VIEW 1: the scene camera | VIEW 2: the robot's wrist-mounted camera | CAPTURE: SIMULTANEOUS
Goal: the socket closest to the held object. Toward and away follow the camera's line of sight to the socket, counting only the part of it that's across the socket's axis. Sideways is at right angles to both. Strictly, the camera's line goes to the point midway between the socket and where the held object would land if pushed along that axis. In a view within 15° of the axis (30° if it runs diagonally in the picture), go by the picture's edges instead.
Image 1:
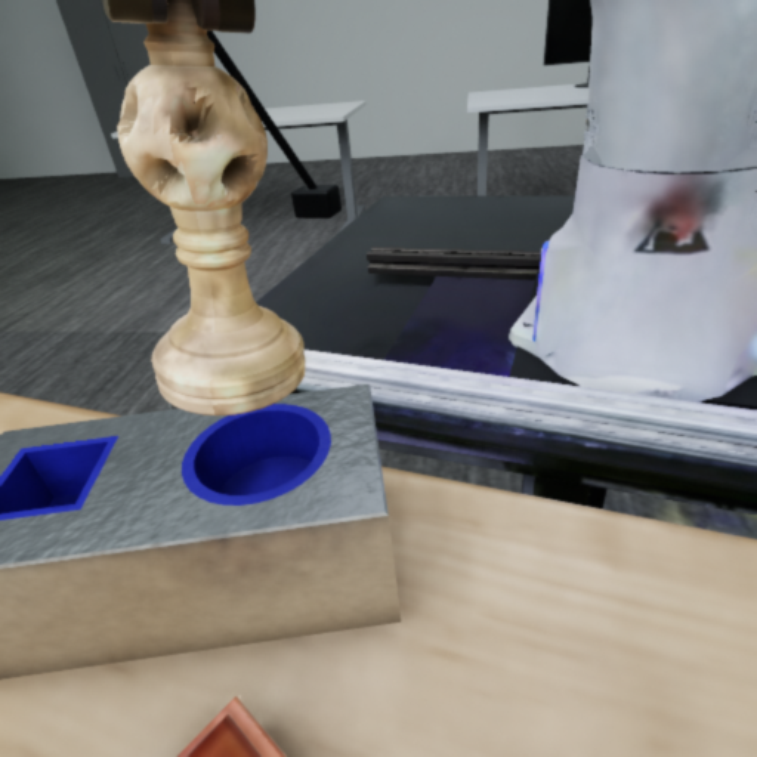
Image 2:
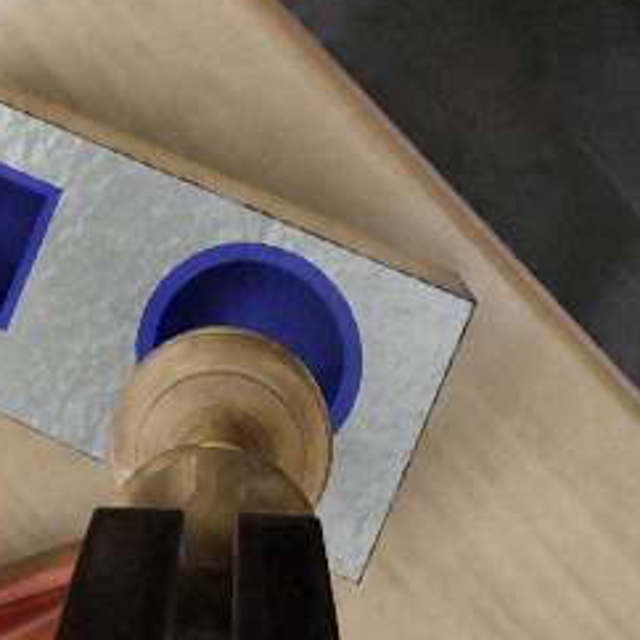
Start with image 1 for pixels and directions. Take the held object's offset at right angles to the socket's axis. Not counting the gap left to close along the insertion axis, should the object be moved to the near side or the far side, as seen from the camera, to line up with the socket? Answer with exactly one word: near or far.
far
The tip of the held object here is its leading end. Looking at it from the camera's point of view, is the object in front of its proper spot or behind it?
front
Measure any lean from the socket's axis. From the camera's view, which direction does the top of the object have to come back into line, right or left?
Left
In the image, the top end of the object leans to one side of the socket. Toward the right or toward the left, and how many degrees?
Toward the right, 6.7°
